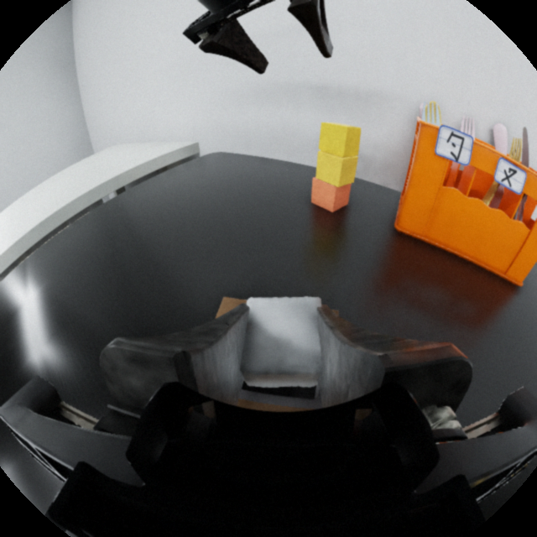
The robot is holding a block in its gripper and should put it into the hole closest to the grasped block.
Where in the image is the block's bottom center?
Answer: (281, 354)

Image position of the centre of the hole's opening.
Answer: (282, 357)

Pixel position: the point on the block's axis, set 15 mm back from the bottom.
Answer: (281, 343)

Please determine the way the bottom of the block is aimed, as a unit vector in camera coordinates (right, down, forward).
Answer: [0.05, 0.65, 0.76]

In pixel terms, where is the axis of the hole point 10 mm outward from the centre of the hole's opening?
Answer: (282, 348)

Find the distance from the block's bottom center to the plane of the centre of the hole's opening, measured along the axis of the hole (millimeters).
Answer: 2

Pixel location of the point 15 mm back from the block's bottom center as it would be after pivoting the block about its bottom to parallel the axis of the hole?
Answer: (282, 340)

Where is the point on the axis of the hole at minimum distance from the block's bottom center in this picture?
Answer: (282, 356)

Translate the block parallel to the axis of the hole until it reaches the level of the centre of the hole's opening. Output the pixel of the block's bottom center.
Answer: (281, 356)

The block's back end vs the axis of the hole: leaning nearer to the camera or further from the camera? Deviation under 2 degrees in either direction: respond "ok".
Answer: nearer

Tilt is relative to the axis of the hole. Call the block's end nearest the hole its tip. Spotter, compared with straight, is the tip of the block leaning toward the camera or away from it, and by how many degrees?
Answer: Away from the camera, 6°

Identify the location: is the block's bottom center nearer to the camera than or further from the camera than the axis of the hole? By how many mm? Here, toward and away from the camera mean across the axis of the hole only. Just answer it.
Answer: 1 mm further

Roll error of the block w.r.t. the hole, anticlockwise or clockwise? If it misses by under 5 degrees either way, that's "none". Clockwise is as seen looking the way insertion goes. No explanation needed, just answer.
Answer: anticlockwise

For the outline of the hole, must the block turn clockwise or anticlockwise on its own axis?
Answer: clockwise

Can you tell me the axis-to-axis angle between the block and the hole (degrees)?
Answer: 6

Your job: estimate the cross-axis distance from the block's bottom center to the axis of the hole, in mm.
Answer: 1
